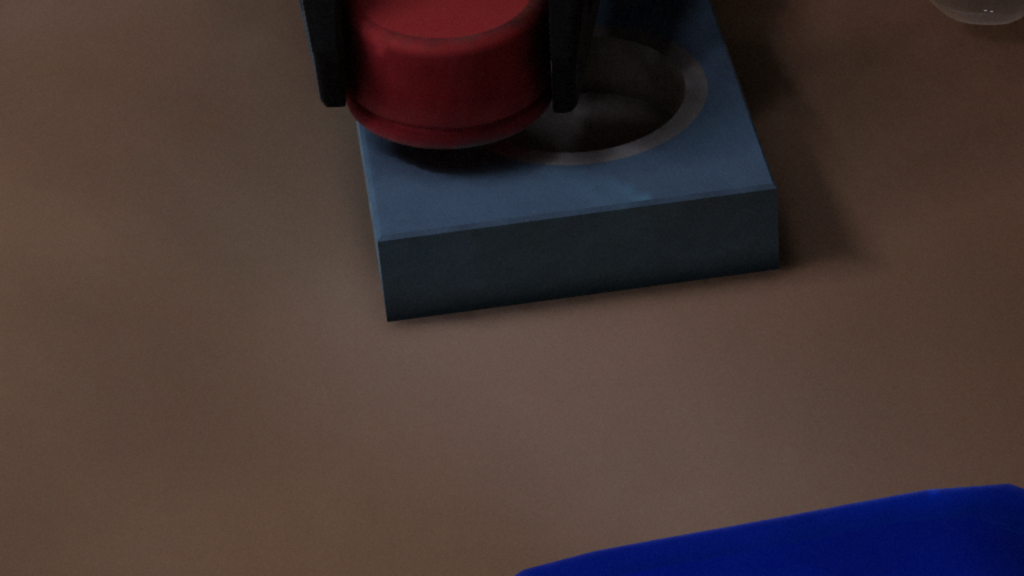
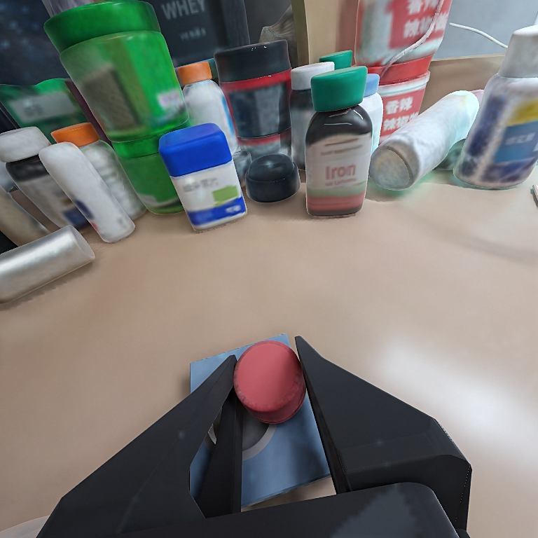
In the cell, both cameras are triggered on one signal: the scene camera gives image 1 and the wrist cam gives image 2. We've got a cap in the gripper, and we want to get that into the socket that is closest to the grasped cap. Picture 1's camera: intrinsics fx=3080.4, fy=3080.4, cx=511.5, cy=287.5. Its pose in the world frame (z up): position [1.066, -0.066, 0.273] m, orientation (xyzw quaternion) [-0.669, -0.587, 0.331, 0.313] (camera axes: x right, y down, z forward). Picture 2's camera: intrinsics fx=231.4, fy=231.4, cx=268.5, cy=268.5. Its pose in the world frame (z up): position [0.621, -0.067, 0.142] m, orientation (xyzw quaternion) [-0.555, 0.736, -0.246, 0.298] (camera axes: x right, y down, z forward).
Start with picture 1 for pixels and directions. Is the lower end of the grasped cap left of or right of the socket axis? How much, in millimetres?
left, 19.7 mm

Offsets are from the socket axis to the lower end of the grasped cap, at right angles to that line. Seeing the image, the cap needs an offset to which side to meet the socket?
The right

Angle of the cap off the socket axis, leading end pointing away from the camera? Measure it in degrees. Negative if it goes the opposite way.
1

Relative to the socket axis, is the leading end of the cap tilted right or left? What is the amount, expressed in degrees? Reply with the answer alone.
left, 2°

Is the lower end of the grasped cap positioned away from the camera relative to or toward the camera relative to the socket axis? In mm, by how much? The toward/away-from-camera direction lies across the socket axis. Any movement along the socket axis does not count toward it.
toward, 5.1 mm

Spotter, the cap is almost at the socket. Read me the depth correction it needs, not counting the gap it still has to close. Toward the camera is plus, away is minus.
-5.1 mm
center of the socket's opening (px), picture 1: (577, 92)
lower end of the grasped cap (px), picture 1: (450, 91)
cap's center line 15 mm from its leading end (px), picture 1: (445, 8)
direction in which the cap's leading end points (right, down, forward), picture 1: [0.03, 0.80, 0.60]
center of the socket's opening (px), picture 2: (238, 409)
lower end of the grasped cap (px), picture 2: (273, 385)
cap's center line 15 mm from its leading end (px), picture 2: (267, 373)
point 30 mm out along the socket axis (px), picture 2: (219, 389)
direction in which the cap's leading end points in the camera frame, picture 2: [0.21, 0.70, 0.68]
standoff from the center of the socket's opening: 5.6 mm
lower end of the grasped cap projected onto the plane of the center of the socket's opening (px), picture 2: (275, 389)
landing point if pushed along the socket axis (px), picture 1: (453, 121)

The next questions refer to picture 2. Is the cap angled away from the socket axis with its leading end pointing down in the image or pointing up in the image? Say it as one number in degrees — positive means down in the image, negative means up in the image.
1
